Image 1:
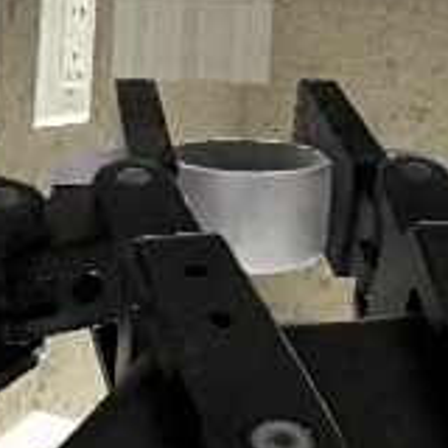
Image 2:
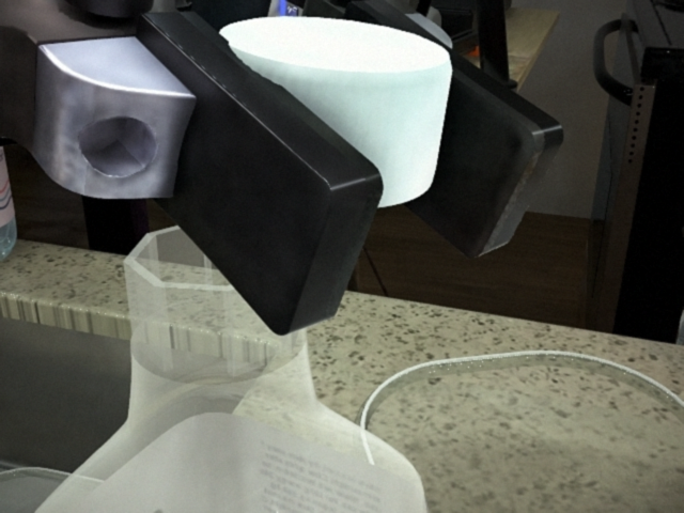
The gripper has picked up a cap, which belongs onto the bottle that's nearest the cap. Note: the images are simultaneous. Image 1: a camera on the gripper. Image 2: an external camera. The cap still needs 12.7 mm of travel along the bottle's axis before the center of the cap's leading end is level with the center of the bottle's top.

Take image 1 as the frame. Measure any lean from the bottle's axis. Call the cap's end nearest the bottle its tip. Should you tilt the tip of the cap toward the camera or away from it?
away
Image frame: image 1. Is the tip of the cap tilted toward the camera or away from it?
toward
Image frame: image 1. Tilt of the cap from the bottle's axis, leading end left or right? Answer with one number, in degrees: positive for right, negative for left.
-1
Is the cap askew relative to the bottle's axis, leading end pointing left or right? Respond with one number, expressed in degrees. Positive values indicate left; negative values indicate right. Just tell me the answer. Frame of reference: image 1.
+1
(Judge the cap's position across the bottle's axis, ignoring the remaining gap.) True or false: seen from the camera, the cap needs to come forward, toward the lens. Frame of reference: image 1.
True
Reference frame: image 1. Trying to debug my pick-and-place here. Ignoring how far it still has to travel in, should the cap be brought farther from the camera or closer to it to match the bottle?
Closer
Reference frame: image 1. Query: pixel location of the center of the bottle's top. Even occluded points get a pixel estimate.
[188, 80]
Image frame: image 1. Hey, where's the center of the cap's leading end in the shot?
[244, 154]
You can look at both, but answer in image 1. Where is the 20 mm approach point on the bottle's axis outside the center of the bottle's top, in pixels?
[180, 204]
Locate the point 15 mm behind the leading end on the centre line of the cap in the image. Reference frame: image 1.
[239, 238]
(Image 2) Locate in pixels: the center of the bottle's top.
[214, 251]
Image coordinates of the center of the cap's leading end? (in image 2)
[323, 164]
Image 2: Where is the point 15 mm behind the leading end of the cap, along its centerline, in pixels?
[333, 54]
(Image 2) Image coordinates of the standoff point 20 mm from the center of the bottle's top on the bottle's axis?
[205, 112]
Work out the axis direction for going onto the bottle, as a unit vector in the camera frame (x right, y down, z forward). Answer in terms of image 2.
[-0.01, 0.90, 0.43]
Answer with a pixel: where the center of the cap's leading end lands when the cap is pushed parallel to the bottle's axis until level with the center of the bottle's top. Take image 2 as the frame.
[323, 248]
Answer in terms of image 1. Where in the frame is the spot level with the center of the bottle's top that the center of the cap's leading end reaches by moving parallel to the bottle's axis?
[249, 81]
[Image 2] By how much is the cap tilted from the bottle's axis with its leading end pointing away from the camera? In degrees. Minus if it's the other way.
+3
